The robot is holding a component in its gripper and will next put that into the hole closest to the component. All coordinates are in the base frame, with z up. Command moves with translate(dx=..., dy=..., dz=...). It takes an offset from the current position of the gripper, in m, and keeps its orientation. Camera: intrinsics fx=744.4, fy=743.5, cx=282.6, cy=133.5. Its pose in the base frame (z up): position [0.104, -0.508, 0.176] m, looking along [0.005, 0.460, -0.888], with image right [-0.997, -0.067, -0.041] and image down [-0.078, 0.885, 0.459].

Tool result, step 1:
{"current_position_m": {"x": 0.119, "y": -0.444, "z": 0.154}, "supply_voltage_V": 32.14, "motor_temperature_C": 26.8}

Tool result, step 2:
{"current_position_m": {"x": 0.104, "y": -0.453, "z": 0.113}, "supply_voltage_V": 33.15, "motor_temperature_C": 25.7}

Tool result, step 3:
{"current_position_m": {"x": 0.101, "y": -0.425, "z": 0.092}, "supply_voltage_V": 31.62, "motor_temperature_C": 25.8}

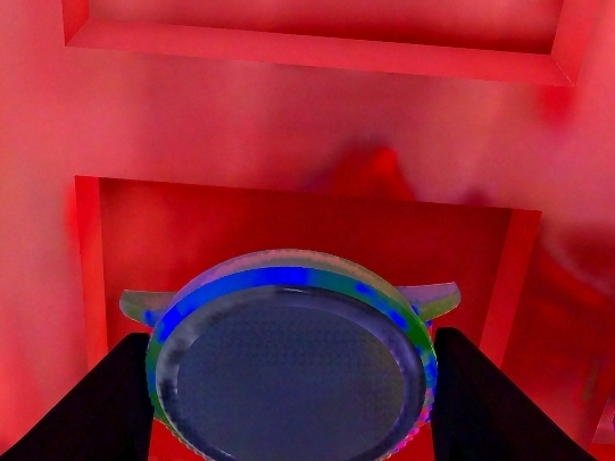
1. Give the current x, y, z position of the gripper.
{"x": 0.101, "y": -0.425, "z": 0.092}
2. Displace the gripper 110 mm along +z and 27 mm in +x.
translate(dx=0.027, dy=0.000, dz=0.110)
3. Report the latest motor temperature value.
25.8 C
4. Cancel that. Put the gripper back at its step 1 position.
translate(dx=0.018, dy=-0.019, dz=0.062)
